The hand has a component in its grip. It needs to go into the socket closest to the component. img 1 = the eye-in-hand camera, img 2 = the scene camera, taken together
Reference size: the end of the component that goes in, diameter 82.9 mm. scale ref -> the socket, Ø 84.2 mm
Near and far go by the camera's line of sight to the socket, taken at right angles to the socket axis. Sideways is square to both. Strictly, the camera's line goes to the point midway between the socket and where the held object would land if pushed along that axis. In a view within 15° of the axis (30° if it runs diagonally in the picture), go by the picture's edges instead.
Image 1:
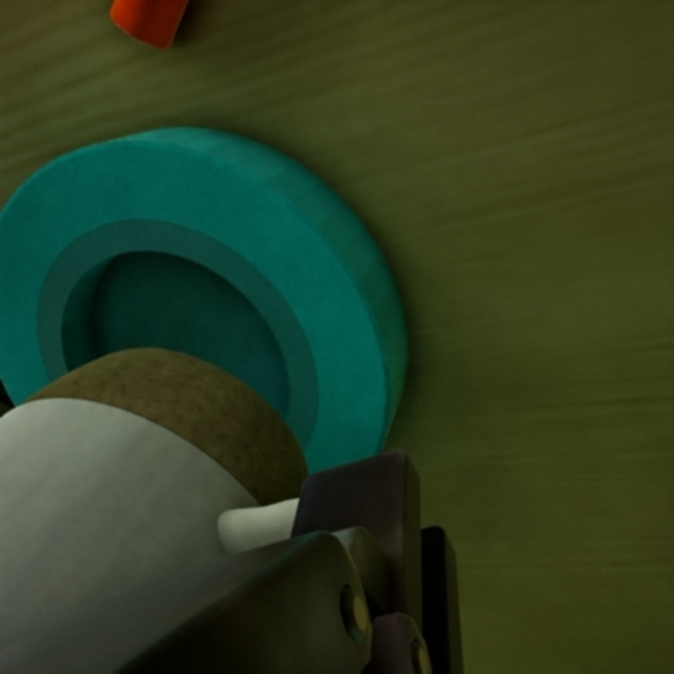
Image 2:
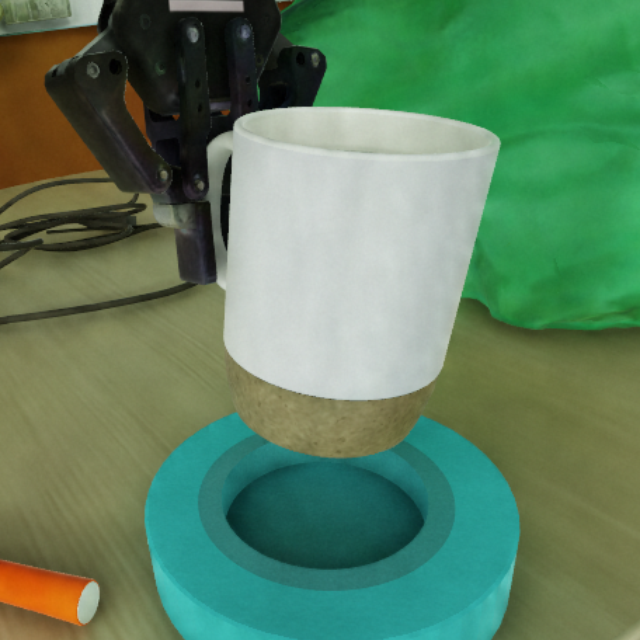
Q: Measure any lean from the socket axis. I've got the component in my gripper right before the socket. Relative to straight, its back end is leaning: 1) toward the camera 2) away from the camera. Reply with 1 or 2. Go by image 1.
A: 2
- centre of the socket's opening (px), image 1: [171, 371]
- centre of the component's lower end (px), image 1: [192, 450]
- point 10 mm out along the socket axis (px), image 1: [155, 386]
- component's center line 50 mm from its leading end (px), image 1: [88, 596]
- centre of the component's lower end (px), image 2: [321, 407]
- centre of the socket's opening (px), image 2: [321, 492]
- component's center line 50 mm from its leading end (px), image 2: [337, 299]
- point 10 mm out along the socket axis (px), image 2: [321, 474]
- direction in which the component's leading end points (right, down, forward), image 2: [-0.03, 0.86, 0.50]
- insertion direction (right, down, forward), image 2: [0.12, 0.86, 0.50]
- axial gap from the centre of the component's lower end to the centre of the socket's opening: 0.0276 m
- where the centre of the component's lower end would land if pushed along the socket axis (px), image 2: [322, 458]
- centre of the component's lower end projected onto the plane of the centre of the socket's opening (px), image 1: [231, 403]

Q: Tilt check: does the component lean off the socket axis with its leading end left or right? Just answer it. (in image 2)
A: left

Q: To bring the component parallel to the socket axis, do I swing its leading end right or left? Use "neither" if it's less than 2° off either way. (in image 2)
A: right
